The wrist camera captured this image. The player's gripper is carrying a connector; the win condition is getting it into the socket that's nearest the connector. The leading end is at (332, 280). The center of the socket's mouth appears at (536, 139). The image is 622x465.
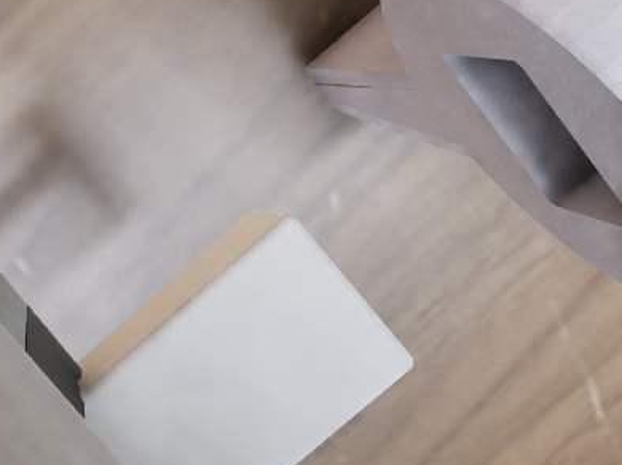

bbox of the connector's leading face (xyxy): [252, 205, 421, 363]
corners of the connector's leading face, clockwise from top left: (252, 205), (291, 211), (421, 363), (367, 340)
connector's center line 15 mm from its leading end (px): (228, 370)
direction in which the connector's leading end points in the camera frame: [0.75, -0.66, -0.02]
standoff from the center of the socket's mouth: 25 mm
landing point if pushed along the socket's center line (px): (515, 128)
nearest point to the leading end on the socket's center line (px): (348, 294)
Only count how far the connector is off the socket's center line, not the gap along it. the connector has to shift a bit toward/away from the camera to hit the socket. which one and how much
toward, 2 mm
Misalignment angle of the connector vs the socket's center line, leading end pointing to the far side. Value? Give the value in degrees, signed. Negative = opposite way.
+4
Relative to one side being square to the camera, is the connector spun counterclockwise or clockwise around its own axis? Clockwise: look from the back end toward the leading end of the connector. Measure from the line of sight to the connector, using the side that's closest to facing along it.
clockwise
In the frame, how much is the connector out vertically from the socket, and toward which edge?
2 mm, toward the top edge
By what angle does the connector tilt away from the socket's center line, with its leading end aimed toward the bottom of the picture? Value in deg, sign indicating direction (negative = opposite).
-1
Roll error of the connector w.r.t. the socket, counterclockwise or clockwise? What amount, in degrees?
7° counterclockwise
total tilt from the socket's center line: 4°
